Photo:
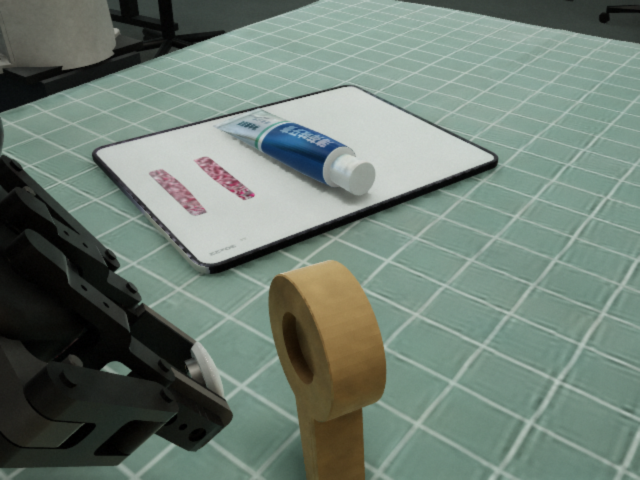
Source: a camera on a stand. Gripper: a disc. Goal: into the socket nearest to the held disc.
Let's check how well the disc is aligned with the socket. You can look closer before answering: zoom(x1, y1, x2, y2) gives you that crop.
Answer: zoom(150, 280, 320, 450)
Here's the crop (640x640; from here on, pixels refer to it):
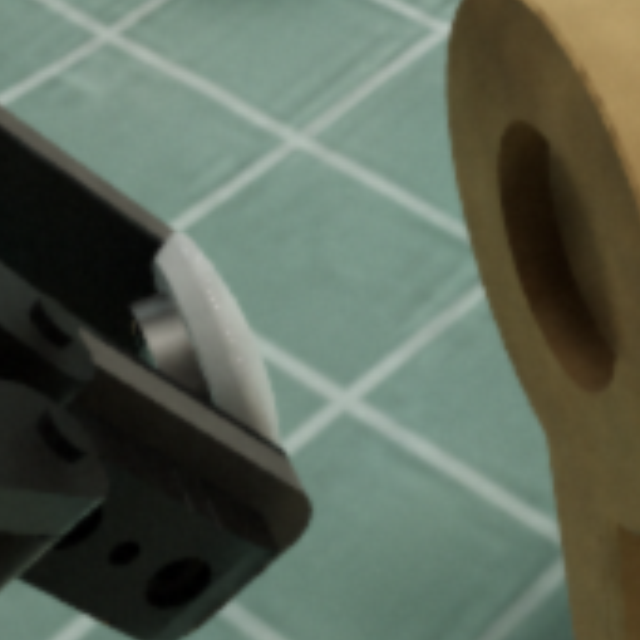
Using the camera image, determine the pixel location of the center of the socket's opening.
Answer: (554, 256)
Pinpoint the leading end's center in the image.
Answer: (257, 352)
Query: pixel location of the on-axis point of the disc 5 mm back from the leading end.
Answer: (212, 370)
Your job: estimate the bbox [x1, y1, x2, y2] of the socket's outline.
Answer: [497, 120, 616, 393]
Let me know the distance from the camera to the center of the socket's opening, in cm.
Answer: 28.6 cm
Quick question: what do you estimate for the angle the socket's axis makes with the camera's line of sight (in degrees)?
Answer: 72°
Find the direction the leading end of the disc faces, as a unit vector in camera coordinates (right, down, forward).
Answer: [0.89, -0.32, 0.31]
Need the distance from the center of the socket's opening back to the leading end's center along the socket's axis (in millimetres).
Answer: 35.7 mm
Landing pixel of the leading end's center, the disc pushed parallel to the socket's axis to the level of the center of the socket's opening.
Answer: (564, 251)
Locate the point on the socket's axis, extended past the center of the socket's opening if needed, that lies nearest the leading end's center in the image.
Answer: (250, 356)
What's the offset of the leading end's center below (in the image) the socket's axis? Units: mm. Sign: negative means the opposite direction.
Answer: -0.2
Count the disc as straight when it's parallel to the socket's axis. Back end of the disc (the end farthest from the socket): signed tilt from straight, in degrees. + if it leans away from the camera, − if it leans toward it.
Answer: 5°
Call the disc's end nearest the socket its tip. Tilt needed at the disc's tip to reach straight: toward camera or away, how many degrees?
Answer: Away, 5°
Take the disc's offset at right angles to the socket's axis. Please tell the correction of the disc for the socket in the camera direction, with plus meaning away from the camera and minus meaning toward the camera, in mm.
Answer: +4.0 mm
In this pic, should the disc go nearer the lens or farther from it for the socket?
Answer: Farther
